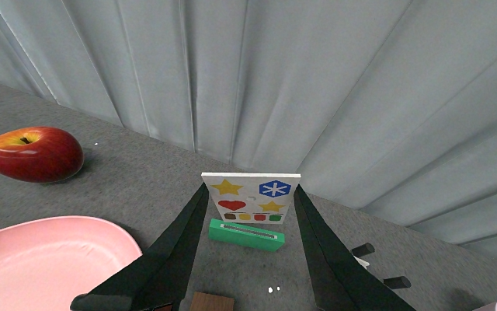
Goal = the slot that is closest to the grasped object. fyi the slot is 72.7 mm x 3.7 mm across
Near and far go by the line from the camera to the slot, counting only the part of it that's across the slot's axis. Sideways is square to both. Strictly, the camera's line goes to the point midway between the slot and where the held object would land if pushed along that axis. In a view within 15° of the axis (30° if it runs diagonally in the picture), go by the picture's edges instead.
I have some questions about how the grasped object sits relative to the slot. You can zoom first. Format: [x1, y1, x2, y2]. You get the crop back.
[200, 140, 340, 280]
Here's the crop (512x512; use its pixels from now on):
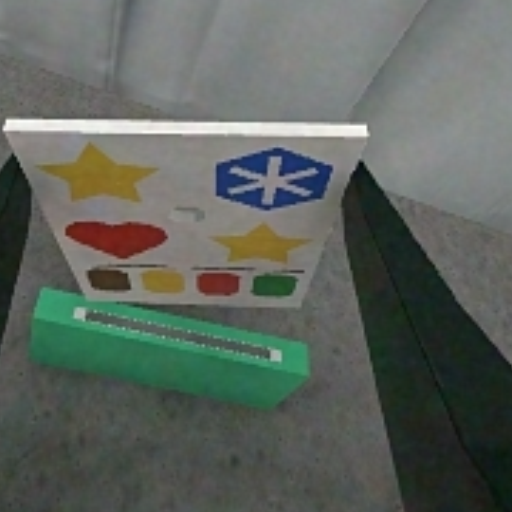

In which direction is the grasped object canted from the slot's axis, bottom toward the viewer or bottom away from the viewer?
away

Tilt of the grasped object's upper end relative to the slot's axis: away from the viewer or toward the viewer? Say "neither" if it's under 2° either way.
toward

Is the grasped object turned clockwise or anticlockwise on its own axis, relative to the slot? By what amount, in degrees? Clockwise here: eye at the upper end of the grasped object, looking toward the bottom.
5° anticlockwise

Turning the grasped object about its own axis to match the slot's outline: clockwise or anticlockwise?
clockwise

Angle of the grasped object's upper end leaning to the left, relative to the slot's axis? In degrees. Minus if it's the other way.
10

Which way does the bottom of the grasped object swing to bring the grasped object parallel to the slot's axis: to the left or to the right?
left

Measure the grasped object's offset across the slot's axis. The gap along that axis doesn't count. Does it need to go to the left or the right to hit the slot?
right

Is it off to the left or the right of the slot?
left

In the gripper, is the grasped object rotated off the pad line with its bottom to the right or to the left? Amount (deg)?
0°

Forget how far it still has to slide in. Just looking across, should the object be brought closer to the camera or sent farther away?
farther away

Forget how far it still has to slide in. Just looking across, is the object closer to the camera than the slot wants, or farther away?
closer

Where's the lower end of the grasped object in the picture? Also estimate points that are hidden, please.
(192, 300)

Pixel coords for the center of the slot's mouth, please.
(179, 334)

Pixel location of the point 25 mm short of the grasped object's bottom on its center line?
(190, 273)

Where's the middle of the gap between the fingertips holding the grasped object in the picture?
(186, 156)

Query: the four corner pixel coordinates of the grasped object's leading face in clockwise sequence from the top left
(88, 291), (298, 299), (298, 308), (87, 300)

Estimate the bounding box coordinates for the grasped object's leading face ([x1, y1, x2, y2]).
[87, 291, 298, 308]

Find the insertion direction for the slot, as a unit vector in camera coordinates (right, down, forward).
[-0.21, 0.71, 0.67]

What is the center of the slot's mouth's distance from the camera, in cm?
23.5 cm

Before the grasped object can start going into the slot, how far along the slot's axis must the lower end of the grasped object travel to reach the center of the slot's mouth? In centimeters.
Unclear at this size: roughly 2.7 to 5.1 cm. A closer look would help.

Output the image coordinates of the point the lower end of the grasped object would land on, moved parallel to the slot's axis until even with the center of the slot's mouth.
(172, 335)

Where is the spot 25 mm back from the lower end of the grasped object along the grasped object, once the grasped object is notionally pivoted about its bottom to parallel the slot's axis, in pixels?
(210, 267)
